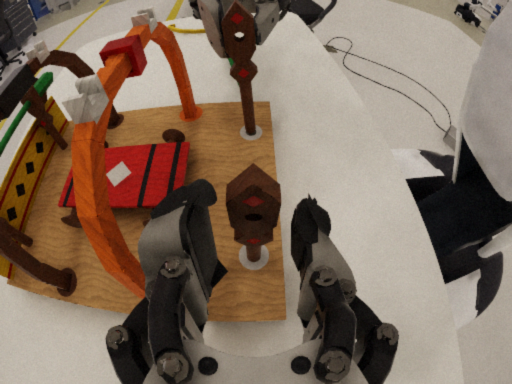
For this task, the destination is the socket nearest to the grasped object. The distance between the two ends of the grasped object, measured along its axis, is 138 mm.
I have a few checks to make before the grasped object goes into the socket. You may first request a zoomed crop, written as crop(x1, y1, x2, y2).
crop(200, 70, 300, 170)
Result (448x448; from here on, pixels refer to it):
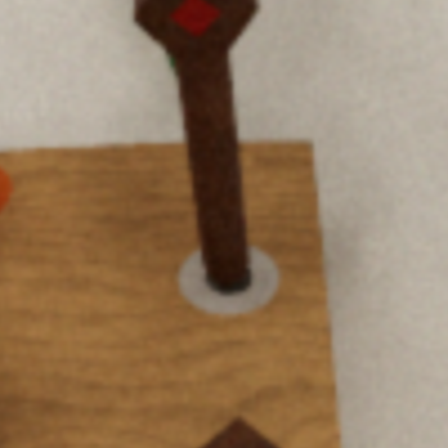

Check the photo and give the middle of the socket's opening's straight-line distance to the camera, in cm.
26.8 cm

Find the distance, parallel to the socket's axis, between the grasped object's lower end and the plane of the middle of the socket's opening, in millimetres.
2 mm

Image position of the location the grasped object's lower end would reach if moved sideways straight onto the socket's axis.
(228,272)

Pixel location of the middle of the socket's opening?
(229,277)

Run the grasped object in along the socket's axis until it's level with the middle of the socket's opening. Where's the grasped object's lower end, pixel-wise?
(227,278)

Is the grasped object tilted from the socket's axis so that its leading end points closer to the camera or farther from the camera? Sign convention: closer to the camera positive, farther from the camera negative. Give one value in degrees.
+2

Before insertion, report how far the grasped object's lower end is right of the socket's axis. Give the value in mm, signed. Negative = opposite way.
0

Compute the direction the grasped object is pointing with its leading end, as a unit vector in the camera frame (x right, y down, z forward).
[0.07, 0.53, 0.85]

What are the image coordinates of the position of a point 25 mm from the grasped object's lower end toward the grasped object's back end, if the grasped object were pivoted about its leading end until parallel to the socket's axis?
(226,194)

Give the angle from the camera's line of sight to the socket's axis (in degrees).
44

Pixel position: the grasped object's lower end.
(227,272)
